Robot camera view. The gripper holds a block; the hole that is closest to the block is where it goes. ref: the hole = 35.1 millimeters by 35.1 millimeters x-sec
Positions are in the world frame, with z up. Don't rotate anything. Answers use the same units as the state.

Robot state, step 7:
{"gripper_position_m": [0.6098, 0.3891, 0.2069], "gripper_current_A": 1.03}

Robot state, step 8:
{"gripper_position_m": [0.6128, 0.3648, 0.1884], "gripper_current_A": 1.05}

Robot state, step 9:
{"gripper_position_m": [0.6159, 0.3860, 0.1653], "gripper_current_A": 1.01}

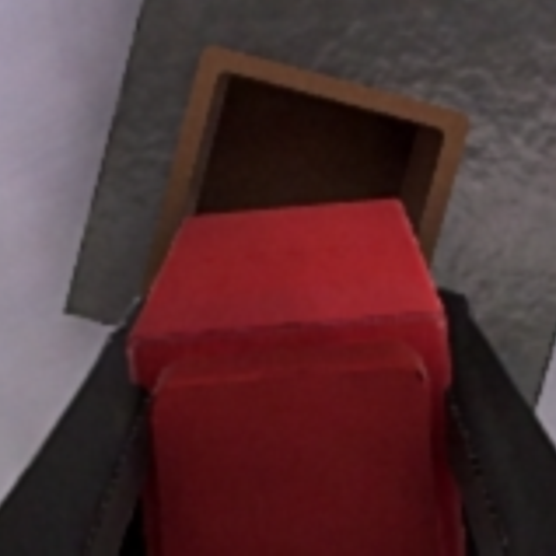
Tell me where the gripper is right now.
[0.6159, 0.3860, 0.1653]

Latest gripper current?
1.01 A

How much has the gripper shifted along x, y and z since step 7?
[0.0061, -0.0031, -0.0416]
